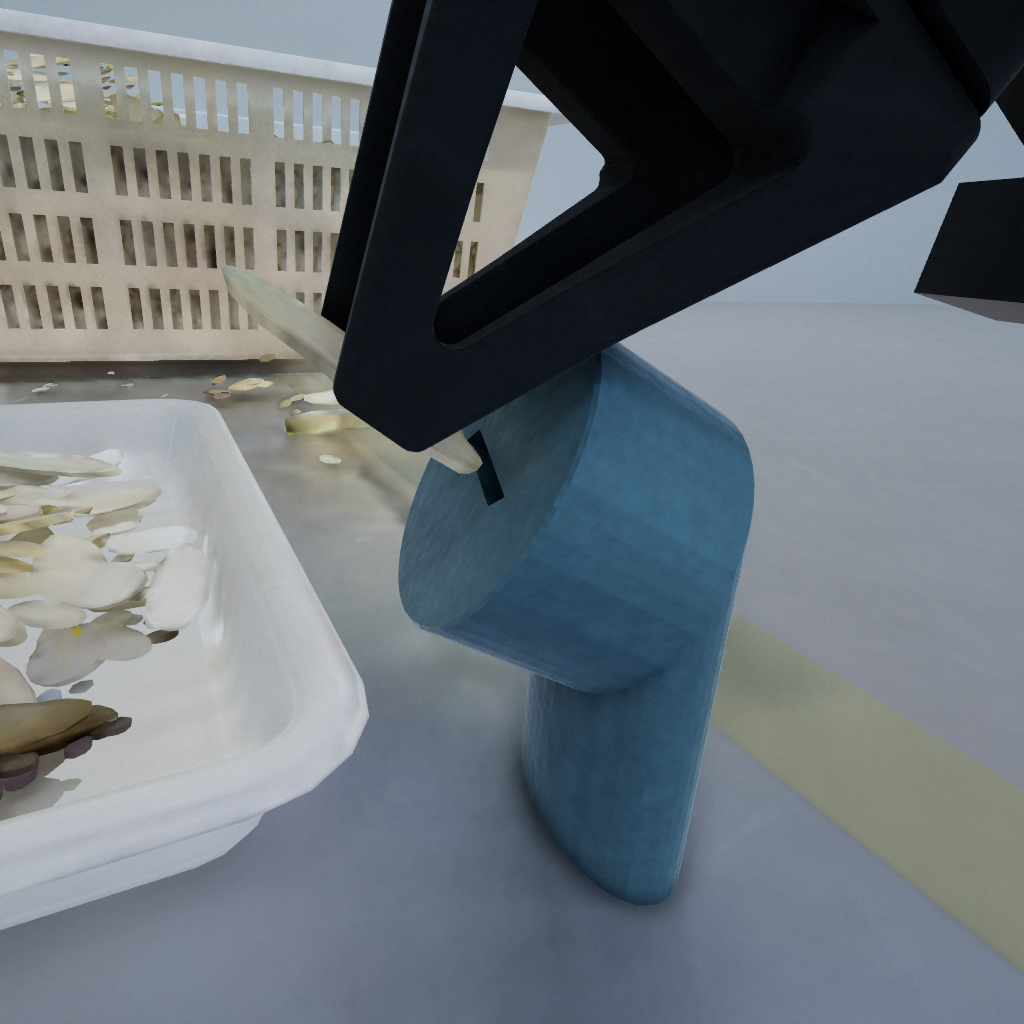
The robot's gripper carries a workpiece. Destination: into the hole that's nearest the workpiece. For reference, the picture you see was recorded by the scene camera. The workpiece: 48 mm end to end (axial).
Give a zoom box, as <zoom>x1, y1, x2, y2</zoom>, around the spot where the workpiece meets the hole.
<zoom>130, 130, 650, 650</zoom>
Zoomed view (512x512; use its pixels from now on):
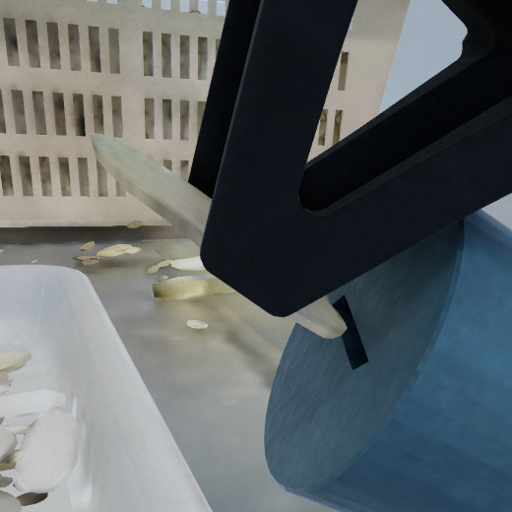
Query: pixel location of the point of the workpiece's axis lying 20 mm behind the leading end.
(250, 258)
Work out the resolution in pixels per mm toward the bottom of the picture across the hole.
5.8
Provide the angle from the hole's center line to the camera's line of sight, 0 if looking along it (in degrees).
68°
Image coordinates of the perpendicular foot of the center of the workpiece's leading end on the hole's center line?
(342, 327)
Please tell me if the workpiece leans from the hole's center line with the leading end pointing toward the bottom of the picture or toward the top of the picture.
Down
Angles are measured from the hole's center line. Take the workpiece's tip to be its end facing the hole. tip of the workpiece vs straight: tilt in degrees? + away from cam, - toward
+5°
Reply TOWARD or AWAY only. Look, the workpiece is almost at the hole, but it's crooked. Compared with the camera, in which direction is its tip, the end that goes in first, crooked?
AWAY
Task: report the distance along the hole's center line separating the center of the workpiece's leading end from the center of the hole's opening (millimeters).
1.3 mm
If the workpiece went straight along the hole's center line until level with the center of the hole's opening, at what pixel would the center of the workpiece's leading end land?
(348, 330)
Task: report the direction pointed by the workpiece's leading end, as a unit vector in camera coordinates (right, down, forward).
[0.70, 0.51, 0.51]
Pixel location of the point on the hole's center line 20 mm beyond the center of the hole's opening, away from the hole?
(245, 276)
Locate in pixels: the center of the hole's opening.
(348, 330)
